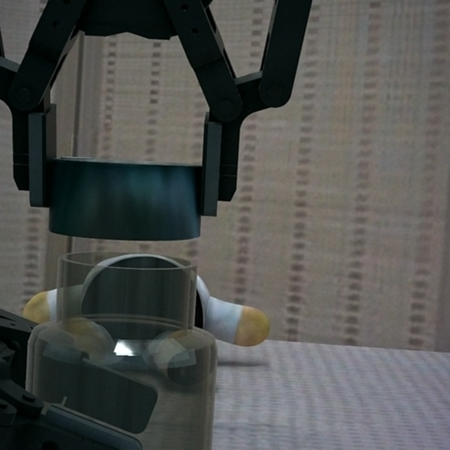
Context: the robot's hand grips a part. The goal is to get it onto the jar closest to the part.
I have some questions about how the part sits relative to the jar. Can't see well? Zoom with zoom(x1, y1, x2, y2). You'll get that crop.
zoom(10, 70, 280, 340)
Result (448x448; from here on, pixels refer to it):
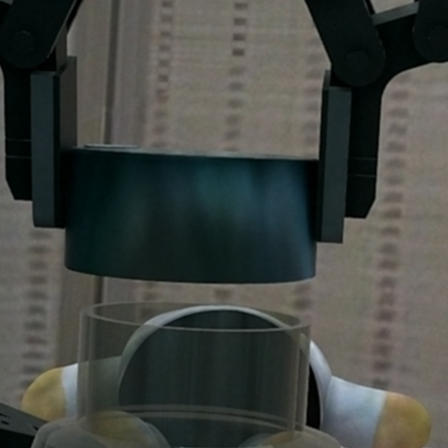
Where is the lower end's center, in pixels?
(190, 270)
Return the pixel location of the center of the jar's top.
(197, 315)
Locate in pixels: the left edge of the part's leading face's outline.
(64, 265)
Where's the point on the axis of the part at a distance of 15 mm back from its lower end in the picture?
(193, 208)
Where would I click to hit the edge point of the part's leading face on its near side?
(189, 283)
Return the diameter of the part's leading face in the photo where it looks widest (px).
251 px
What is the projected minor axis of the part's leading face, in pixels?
24 px
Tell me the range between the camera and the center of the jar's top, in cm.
39.6 cm
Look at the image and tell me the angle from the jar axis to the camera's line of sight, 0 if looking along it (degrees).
83°
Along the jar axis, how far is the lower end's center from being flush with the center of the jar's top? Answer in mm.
10.7 mm
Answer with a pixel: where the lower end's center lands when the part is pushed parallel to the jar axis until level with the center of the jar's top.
(188, 315)
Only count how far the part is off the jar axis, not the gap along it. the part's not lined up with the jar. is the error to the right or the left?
to the left
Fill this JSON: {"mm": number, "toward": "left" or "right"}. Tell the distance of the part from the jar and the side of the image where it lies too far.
{"mm": 2.1, "toward": "left"}
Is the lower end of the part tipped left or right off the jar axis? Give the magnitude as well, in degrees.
right, 1°
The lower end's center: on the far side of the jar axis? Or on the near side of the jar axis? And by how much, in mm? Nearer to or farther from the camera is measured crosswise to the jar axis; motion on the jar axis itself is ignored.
near side, 1.3 mm
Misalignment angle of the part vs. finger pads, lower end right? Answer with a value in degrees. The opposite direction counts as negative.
0
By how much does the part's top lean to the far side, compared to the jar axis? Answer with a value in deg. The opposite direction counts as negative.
0
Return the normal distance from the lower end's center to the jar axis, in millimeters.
2.5 mm
